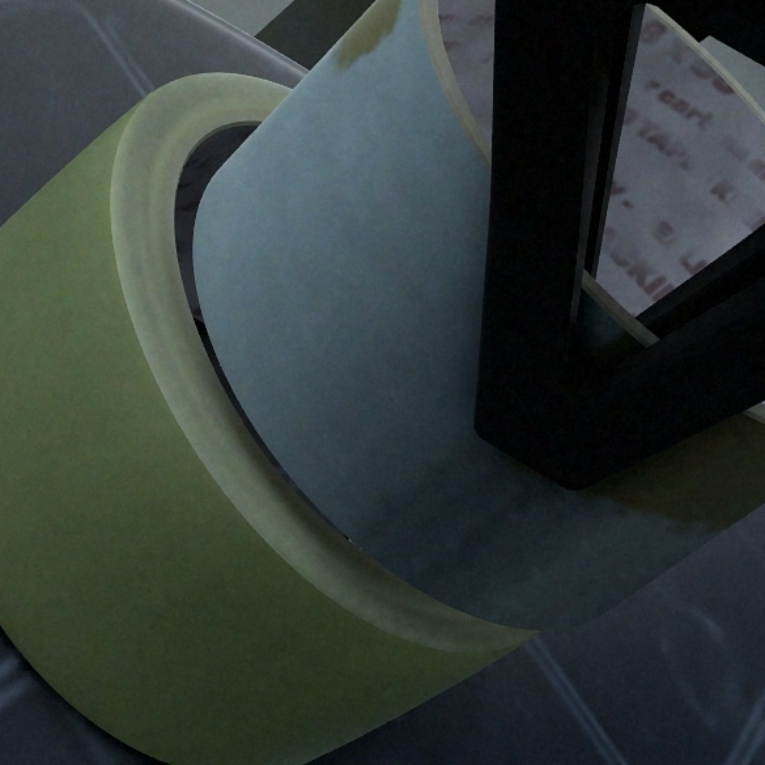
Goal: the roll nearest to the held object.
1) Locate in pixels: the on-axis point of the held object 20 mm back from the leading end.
(523, 288)
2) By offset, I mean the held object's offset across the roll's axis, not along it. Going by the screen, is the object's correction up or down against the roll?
The correction is up on the screen.
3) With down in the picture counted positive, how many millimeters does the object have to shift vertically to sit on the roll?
-8.1 mm
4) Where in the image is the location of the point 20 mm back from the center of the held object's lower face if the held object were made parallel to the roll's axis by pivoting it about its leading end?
(532, 297)
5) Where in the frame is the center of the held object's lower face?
(432, 367)
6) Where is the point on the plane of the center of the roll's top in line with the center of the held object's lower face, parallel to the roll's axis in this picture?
(407, 384)
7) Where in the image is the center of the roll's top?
(376, 339)
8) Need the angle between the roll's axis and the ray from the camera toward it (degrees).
58
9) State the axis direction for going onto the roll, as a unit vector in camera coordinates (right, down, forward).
[-0.68, 0.52, 0.51]
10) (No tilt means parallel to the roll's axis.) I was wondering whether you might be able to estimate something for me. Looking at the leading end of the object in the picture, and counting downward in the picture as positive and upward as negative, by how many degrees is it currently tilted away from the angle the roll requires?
+5°
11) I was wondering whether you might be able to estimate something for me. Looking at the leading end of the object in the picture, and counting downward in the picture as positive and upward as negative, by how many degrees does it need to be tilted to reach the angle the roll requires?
-5°
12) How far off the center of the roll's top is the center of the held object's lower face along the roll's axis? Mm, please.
5.3 mm
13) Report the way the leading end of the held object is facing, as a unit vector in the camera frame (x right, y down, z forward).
[-0.61, 0.59, 0.52]
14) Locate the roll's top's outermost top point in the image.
(188, 71)
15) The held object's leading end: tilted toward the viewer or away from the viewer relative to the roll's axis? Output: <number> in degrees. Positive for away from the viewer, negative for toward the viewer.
1
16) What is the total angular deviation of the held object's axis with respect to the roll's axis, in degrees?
5
